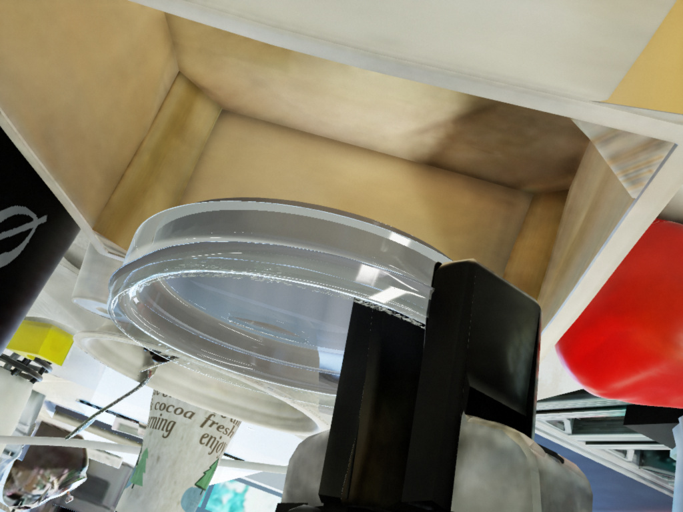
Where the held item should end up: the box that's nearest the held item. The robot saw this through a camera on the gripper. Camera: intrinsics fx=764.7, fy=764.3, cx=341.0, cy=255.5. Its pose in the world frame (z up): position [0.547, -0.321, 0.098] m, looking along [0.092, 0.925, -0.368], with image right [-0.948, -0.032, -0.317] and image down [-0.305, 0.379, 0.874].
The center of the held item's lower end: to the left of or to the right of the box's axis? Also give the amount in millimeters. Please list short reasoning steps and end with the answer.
Leading end at (315, 278), box at (280, 217)
Gap along the axis ≈ 10.4 mm
Pushed straight in, it lands at (330, 235)
Its miss has a component of 53.3 px right
Scale that way ≈ 4.64 px/mm
Offset = 53.3 / 4.64 = 11.5 mm
Answer: Right, 11.5 mm
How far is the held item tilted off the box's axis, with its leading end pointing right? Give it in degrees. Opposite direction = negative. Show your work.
Leading end at (315, 278)
10 mm back along its center line: (304, 322)
If it were straight, that would be at (299, 321)
The difference has a component of 5.9 px right
At about 4.85 px/mm, that's 5.9 / 4.85 = 1.2 mm
Its tail end leans asin(1.2 / 10) = 7° that way, so its leading end points left
Answer: -7
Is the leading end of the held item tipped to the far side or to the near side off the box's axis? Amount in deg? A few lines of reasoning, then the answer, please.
If it were straight, the held item would be seen about 71° from end-on
It's seen about 69° from end-on
Its tail end leans 71 - 69 = 2° to the near side, so its leading end points to the far side
Answer: Far side, 2°
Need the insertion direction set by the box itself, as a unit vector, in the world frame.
[0.00, 0.00, -1.00]
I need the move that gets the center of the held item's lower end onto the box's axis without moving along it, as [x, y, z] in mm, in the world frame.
[11.4, -1.2, 0.0]
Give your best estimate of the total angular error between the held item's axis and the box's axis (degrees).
7°
